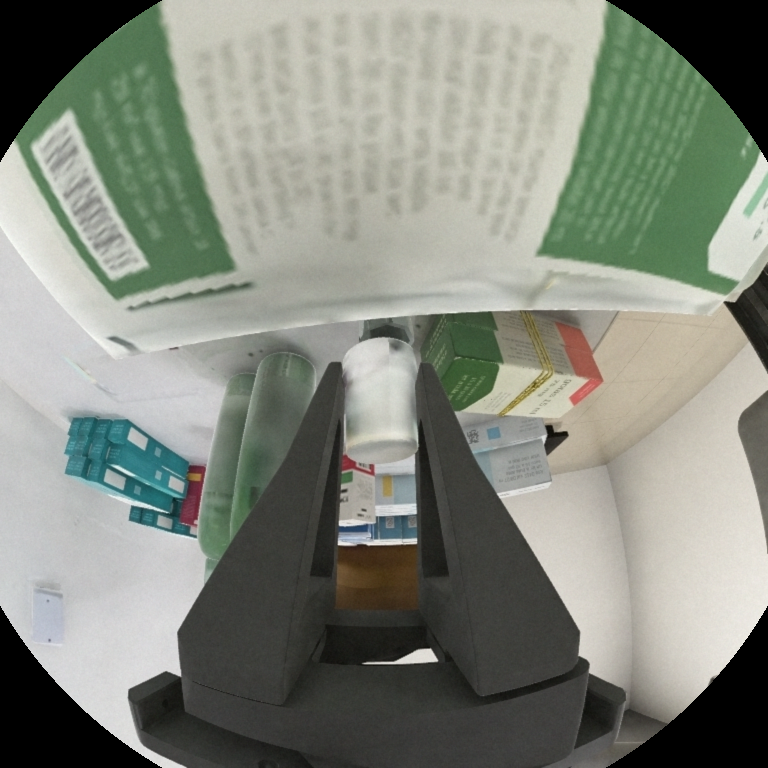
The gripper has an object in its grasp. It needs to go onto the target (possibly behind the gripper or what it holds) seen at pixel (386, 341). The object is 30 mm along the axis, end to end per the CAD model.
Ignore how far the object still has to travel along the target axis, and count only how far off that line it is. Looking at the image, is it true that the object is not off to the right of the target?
Yes
